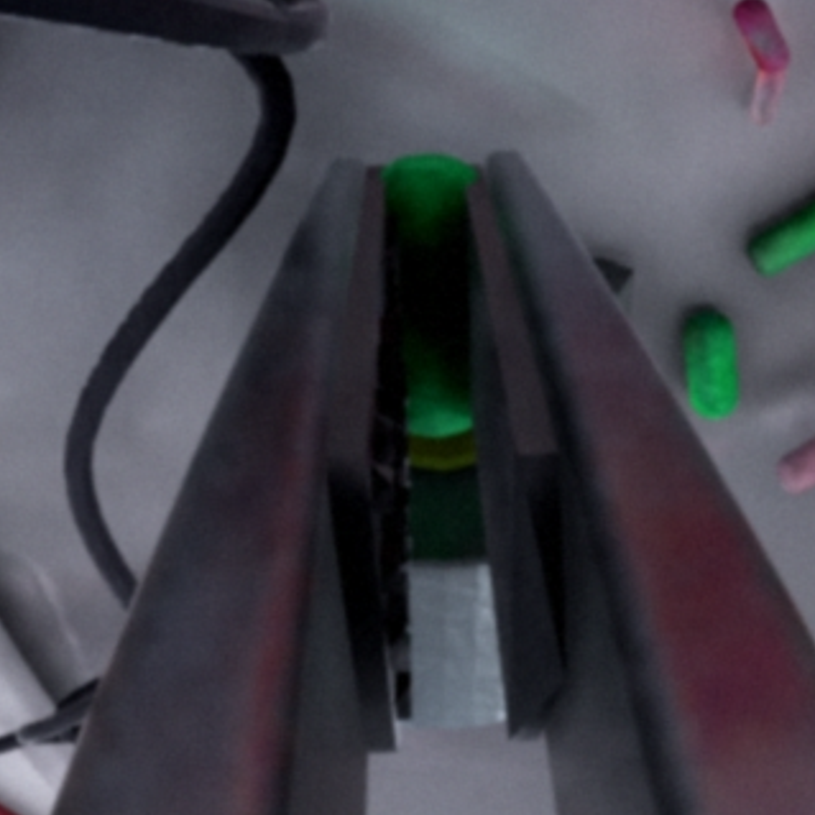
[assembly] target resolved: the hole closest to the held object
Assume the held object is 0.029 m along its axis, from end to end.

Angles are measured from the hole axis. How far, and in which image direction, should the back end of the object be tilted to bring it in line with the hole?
2° to the right
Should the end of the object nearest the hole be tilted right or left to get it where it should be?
left
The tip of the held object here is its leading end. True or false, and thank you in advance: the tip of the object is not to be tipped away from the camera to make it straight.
False
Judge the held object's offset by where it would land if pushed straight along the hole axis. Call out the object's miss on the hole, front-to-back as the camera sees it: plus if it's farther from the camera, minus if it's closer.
-10 mm
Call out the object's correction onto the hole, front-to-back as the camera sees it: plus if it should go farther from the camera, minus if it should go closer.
+10 mm
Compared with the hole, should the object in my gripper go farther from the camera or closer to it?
It should go farther from the camera.
